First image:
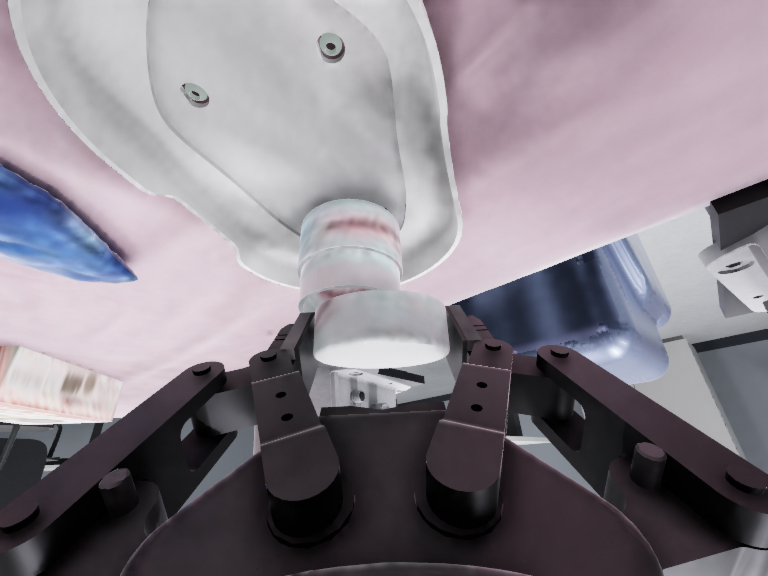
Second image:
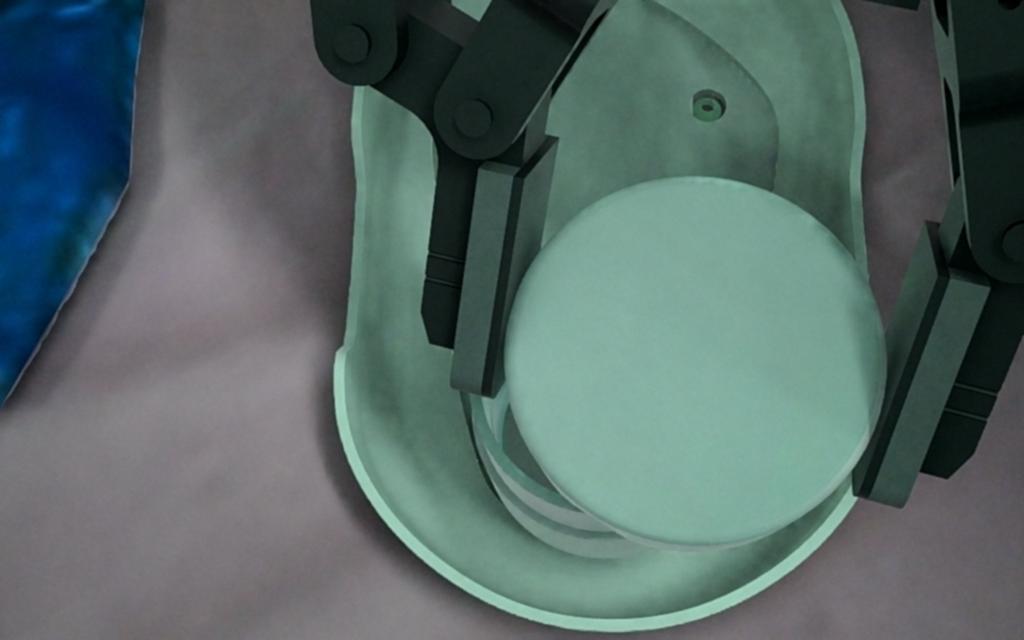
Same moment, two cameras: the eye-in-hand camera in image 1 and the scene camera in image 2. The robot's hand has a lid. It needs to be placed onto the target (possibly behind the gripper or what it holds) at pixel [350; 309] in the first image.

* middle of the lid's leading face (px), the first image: (380, 313)
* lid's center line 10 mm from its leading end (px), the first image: (381, 336)
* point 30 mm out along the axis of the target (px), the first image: (350, 377)
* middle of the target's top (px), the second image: (604, 378)
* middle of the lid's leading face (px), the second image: (686, 377)
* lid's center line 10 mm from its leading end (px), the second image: (689, 363)
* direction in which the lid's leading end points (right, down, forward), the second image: [0.11, 0.26, 0.96]
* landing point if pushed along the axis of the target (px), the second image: (685, 383)
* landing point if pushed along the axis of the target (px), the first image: (380, 305)
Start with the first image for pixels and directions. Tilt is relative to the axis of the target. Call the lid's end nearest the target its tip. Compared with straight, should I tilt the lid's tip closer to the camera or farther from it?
Farther from the camera.
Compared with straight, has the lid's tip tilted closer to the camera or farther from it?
Closer to the camera.
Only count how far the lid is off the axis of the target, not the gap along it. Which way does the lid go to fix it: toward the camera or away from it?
Away from the camera, 3.3 mm.
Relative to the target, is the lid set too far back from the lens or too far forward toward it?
Too far forward toward the lens, 3.3 mm.
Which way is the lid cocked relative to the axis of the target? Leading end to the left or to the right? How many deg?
0.3° right
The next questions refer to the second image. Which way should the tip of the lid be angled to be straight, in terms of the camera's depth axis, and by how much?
Toward the camera, 4.7°
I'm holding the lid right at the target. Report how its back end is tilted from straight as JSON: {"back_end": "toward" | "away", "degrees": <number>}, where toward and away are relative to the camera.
{"back_end": "toward", "degrees": 4.7}
